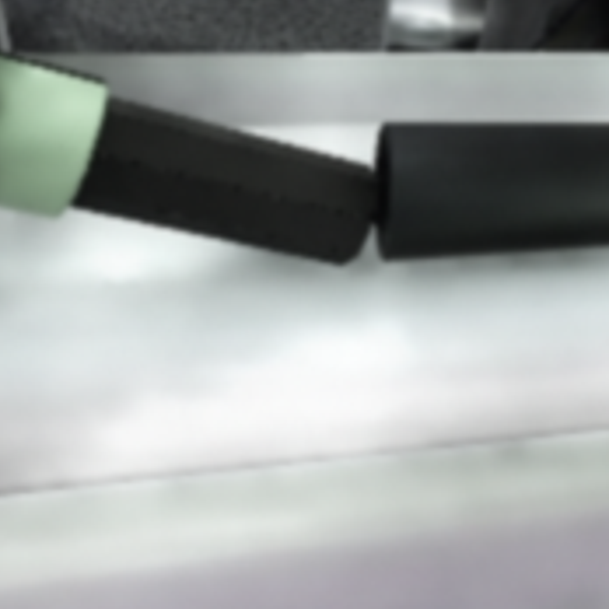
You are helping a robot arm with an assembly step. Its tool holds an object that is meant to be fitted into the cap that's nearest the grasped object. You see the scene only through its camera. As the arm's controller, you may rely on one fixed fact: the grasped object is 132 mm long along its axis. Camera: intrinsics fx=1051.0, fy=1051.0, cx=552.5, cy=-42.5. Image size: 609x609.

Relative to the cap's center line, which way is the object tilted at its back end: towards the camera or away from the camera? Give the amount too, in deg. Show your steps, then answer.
If it were straight, the object would be seen about 84° from end-on
It's seen about 69° from end-on
Its back end leans 84 - 69 = 15° towards the camera, so its leading end points away from the camera
Answer: towards, 15°

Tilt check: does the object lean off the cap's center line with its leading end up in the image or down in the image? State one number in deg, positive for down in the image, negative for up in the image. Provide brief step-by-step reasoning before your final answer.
Leading end at [356, 215]
30 mm back along its center line: [137, 162]
If it were straight, that would be at [122, 224]
The difference has a component of 60.9 px up in the image
At about 8.06 px/mm, that's 60.9 / 8.06 = 7.6 mm
Its back end leans asin(7.6 / 30) = 15° that way, so its leading end points down in the image
Answer: 15
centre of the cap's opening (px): [381, 191]
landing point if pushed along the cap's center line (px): [380, 214]
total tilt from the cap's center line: 22°
